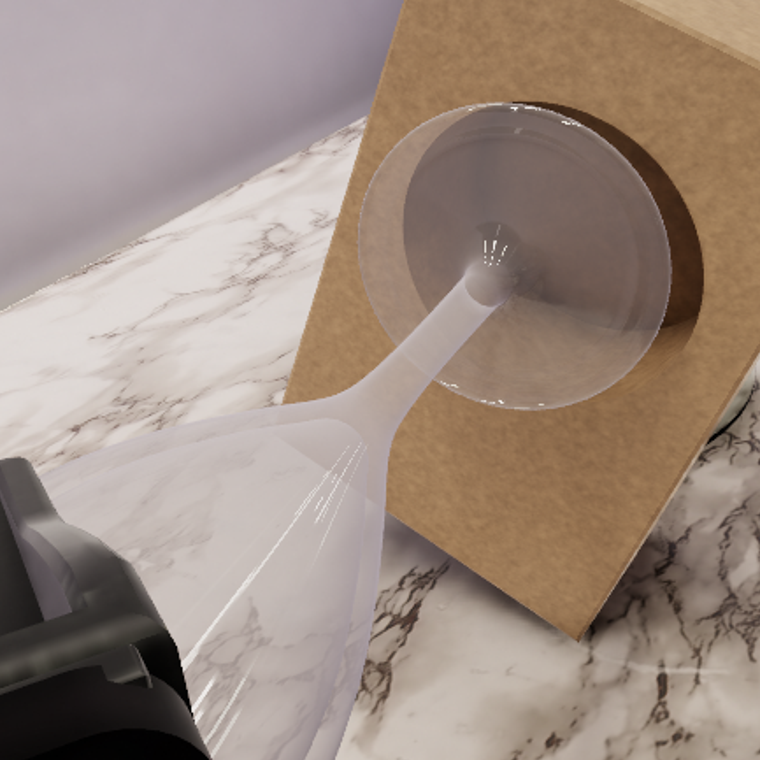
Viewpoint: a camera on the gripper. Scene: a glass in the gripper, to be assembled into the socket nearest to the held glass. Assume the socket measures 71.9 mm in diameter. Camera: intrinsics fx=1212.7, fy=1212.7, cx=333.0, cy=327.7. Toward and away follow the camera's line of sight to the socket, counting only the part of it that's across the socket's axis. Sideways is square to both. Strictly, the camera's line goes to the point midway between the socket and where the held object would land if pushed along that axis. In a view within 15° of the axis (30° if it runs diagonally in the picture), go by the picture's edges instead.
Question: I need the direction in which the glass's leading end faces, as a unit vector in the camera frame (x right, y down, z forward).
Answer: [0.42, -0.38, 0.82]

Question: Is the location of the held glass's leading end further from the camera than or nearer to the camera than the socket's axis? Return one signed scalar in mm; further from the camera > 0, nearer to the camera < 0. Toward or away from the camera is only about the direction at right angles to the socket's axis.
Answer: 1.4

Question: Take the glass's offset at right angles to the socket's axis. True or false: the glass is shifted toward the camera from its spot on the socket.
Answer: False

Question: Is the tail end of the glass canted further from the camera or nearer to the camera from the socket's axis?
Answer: Nearer

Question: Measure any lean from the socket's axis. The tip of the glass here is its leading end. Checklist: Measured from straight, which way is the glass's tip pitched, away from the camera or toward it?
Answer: The tip is pitched 8.7° away from the camera.

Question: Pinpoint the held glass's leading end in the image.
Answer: (508, 260)

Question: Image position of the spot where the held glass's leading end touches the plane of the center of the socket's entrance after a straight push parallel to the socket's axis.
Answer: (524, 246)

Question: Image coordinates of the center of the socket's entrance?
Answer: (542, 259)

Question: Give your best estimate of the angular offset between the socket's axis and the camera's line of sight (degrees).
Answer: 34.1 degrees

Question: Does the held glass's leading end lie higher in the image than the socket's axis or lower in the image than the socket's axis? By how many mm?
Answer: Higher, 4.8 mm

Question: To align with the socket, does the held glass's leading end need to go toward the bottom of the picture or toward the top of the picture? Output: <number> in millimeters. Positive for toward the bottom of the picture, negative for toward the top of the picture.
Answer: 4.8
